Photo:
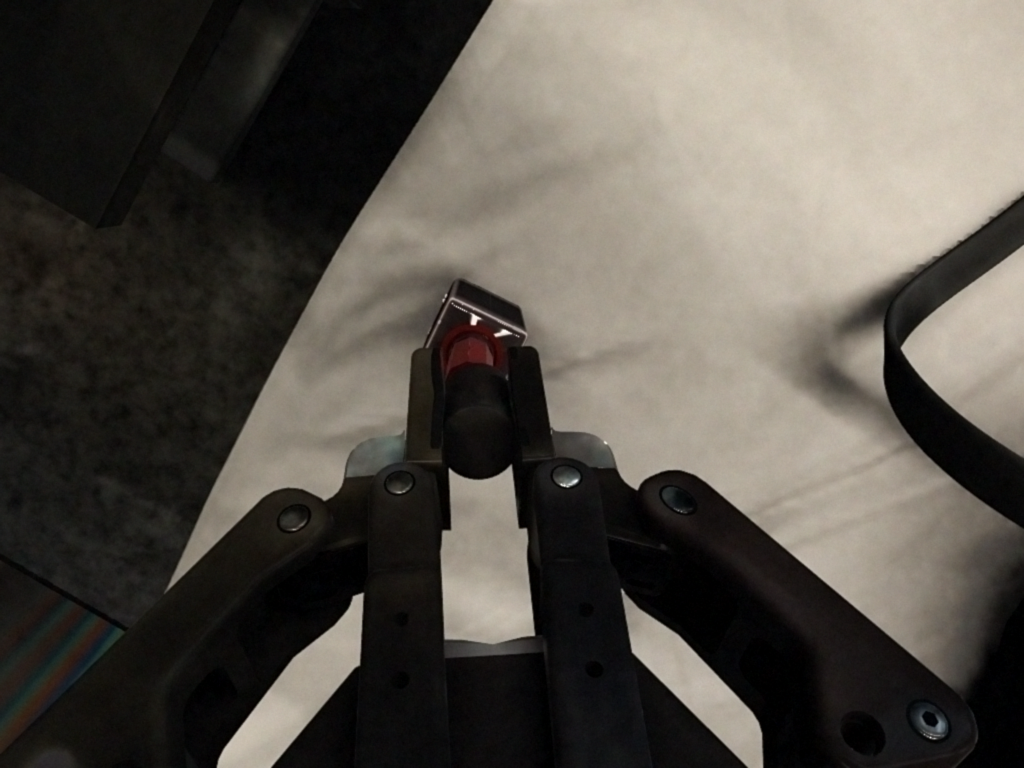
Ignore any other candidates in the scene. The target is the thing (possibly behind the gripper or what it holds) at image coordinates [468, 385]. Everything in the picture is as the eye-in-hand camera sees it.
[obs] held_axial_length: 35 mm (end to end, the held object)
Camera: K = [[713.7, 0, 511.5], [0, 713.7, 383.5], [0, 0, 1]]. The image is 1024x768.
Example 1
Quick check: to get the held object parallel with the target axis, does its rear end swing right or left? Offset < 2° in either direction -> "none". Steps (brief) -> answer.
Leading end at [477, 394]
30 mm back along its center line: [478, 435]
If it were straight, that would be at [477, 436]
The difference has a component of 1.2 px right
At about 4.69 px/mm, that's 1.2 / 4.69 = 0.3 mm
Its rear end leans asin(0.3 / 30) = 1° that way, so its leading end points left
Final answer: none
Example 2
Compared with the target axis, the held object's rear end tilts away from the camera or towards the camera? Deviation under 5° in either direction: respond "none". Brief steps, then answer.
Leading end at [477, 394]
30 mm back along its center line: [478, 435]
If it were straight, that would be at [477, 436]
The difference has a component of 1.3 px towards the camera
At about 4.4 px/mm, that's 1.3 / 4.4 = 0.3 mm
Its rear end leans asin(0.3 / 30) = 1° that way, so its leading end points away from the camera
Final answer: none
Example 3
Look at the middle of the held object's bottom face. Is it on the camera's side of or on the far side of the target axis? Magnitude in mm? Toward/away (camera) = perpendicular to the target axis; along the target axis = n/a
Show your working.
Leading end at [477, 394], target at [468, 385]
Gap along the axis ≈ 1.7 mm
Pushed straight on, it lands at [477, 392]
Its miss has a component of 6.8 px away from the camera
Scale that way ≈ 3.75 px/mm
Offset = 6.8 / 3.75 = 1.8 mm
Final answer: far side, 1.8 mm
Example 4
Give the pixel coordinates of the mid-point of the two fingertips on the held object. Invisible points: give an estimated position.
[475, 378]
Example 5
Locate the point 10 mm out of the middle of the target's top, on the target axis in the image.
[467, 397]
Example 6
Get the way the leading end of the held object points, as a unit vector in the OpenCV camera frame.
[-0.05, -0.27, 0.96]
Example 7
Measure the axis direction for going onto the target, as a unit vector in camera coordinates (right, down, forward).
[-0.04, -0.28, 0.96]
